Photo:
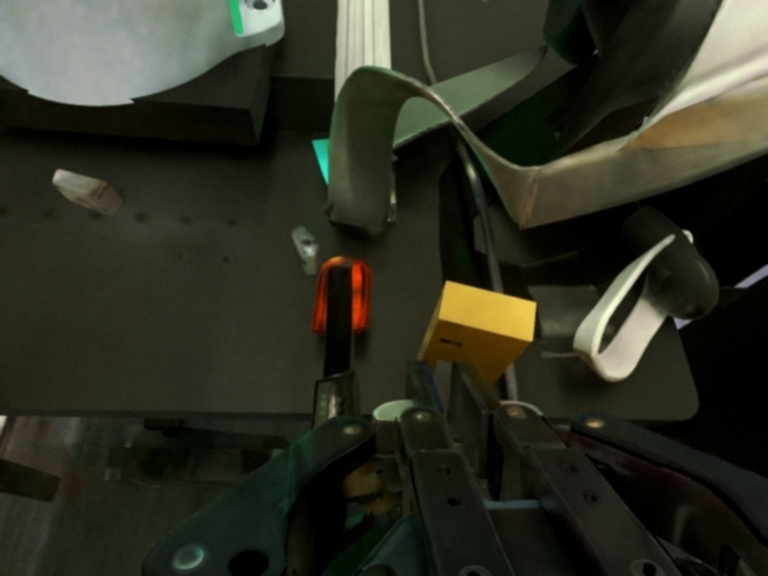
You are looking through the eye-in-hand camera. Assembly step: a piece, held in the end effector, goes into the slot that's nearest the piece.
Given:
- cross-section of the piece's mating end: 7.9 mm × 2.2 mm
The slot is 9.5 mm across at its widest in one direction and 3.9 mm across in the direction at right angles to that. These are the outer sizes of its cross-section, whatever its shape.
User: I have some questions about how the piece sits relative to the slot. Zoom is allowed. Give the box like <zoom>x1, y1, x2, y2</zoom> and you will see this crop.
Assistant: <zoom>390, 270, 530, 410</zoom>
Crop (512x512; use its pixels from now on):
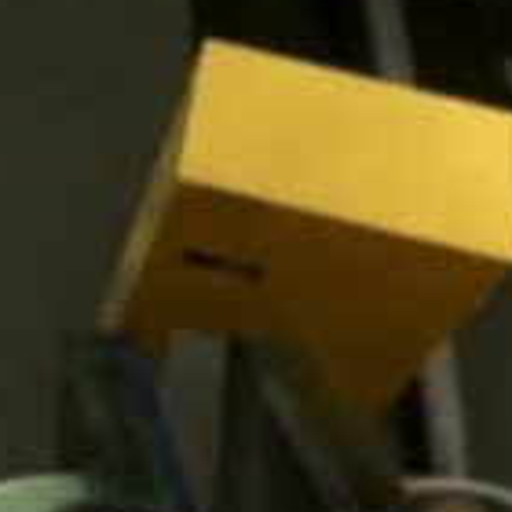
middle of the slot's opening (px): (223, 265)
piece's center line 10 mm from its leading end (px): (187, 435)
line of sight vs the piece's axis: 85°
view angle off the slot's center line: 66°
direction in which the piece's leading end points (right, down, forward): [0.22, -0.95, 0.21]
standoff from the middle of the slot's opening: 15.6 mm
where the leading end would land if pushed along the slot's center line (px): (232, 195)
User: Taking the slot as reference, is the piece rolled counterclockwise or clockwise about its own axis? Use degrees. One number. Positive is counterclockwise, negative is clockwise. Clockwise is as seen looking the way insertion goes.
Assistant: -2
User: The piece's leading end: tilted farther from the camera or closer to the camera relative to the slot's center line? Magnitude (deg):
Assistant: 16° closer
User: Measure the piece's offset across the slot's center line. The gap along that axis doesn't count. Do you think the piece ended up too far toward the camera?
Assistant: Yes
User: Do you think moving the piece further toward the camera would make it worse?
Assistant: Yes
